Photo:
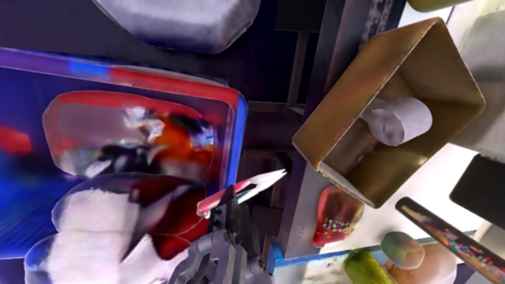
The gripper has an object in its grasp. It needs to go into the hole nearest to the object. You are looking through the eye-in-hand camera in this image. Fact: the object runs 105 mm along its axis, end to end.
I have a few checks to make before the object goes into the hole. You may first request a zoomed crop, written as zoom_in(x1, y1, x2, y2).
zoom_in(200, 10, 440, 250)
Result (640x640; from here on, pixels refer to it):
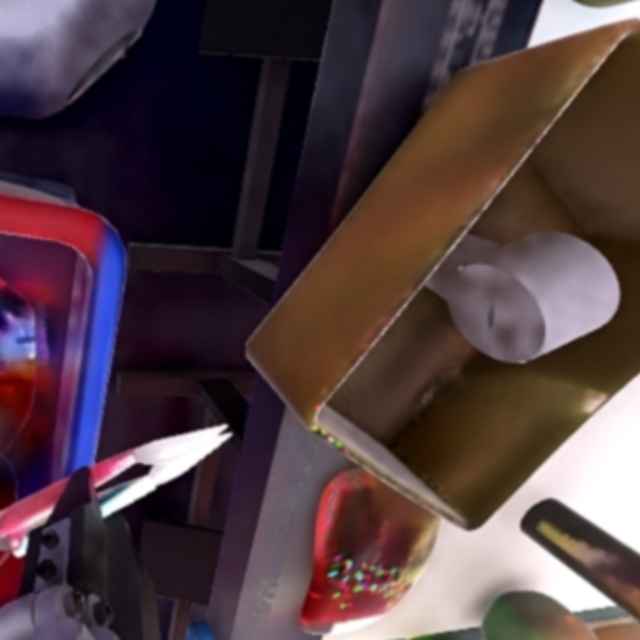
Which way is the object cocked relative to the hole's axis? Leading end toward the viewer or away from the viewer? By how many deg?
10 degrees toward
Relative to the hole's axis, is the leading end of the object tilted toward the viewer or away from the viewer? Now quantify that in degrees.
10 degrees toward
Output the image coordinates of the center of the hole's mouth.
[491, 313]
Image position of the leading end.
[229, 429]
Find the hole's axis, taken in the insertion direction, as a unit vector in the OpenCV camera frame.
[0.91, -0.42, 0.02]
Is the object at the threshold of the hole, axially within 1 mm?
no
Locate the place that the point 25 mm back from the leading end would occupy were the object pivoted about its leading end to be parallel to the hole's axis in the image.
[168, 458]
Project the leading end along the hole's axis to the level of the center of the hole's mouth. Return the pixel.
[482, 310]
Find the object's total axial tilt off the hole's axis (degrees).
10
